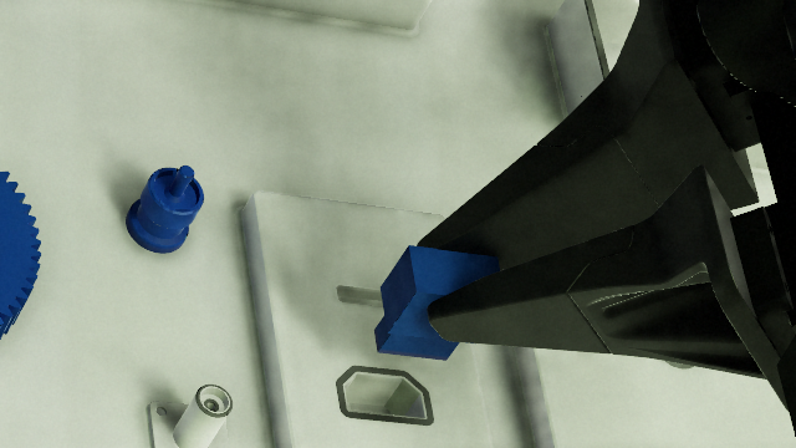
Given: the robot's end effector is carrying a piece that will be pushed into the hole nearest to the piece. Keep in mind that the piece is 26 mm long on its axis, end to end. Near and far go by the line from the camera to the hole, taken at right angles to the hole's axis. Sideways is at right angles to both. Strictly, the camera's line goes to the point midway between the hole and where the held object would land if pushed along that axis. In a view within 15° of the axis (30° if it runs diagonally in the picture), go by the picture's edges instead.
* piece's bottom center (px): (409, 341)
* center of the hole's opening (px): (383, 394)
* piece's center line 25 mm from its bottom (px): (455, 277)
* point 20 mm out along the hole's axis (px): (419, 344)
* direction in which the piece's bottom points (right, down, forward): [-0.39, 0.58, 0.72]
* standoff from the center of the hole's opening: 18 mm
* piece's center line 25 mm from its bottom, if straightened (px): (455, 276)
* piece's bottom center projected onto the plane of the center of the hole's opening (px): (378, 385)
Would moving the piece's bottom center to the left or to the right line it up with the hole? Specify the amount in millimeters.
right, 2 mm
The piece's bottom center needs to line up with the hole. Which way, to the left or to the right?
right
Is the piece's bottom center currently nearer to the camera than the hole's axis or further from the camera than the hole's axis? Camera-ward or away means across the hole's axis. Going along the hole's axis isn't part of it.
further
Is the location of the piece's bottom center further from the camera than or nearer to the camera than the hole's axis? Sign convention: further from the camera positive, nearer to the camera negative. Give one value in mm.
1
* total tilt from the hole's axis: 1°
